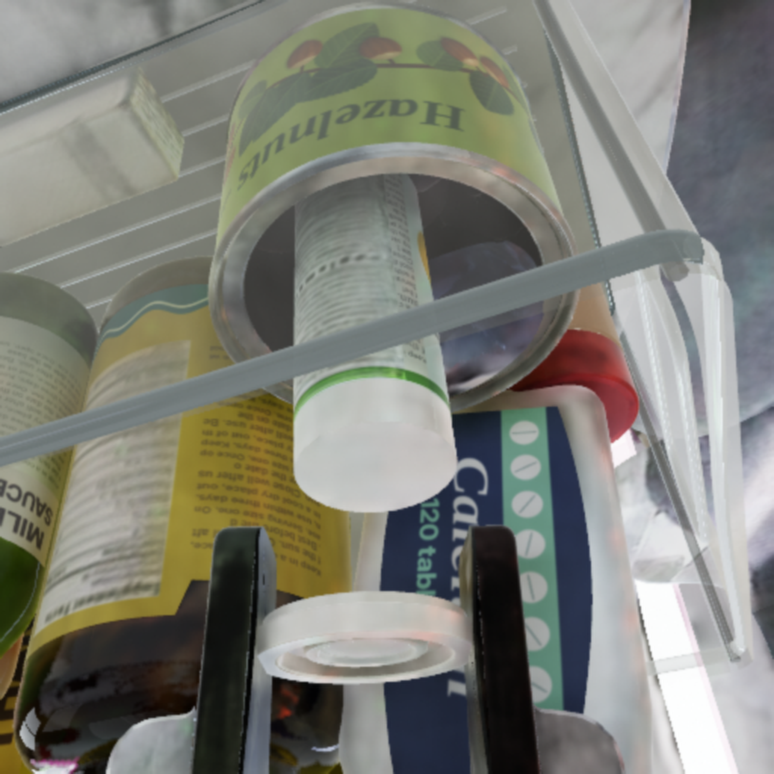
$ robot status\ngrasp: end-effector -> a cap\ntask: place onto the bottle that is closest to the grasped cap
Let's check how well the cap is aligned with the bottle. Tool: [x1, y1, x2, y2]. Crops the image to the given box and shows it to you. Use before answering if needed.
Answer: [160, 280, 610, 730]
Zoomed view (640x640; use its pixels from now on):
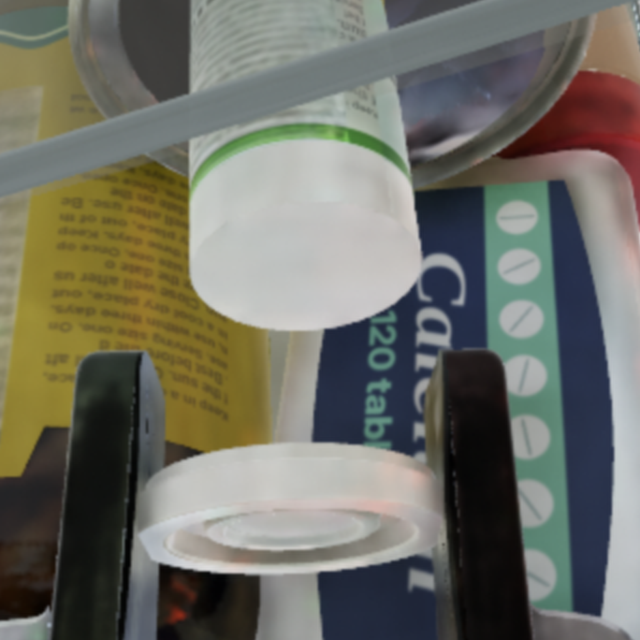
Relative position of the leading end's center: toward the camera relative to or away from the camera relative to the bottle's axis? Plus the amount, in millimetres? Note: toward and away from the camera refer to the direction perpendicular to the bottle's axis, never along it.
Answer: toward, 0.7 mm
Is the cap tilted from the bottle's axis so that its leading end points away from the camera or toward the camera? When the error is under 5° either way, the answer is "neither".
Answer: toward
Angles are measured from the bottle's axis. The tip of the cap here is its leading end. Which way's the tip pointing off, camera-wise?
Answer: Toward the camera.
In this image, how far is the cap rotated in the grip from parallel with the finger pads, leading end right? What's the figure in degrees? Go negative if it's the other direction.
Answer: -1
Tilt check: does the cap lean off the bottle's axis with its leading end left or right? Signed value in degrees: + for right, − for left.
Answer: 1
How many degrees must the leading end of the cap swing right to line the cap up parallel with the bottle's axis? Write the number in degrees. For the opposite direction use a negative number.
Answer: -1
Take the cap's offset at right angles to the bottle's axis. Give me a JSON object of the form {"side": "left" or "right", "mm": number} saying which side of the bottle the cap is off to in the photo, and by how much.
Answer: {"side": "left", "mm": 3.2}
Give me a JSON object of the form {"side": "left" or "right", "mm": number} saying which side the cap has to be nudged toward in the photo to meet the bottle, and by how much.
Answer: {"side": "right", "mm": 3.2}
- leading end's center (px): x=291, y=486
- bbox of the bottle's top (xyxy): [189, 201, 422, 332]
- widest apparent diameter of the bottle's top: 233 px
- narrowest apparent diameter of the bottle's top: 129 px
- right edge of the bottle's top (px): x=423, y=265
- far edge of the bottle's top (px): x=309, y=332
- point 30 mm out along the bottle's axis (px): x=321, y=503
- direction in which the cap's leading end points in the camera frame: [-0.04, -0.85, 0.52]
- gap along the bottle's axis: 28.1 mm
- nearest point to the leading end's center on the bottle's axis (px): x=320, y=486
